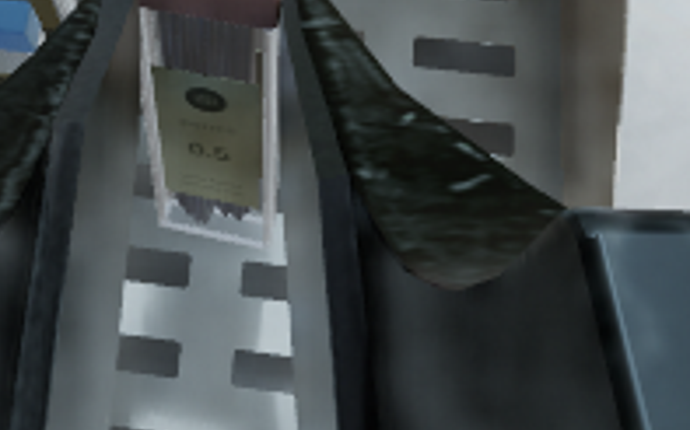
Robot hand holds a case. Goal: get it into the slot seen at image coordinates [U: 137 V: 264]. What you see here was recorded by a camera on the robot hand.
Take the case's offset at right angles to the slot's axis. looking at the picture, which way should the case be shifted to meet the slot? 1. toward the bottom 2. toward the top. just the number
1
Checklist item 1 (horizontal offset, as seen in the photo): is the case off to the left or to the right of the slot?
Right
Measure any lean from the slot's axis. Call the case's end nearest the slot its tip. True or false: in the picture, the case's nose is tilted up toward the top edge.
False
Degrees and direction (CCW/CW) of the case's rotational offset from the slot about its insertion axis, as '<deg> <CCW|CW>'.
6 CW
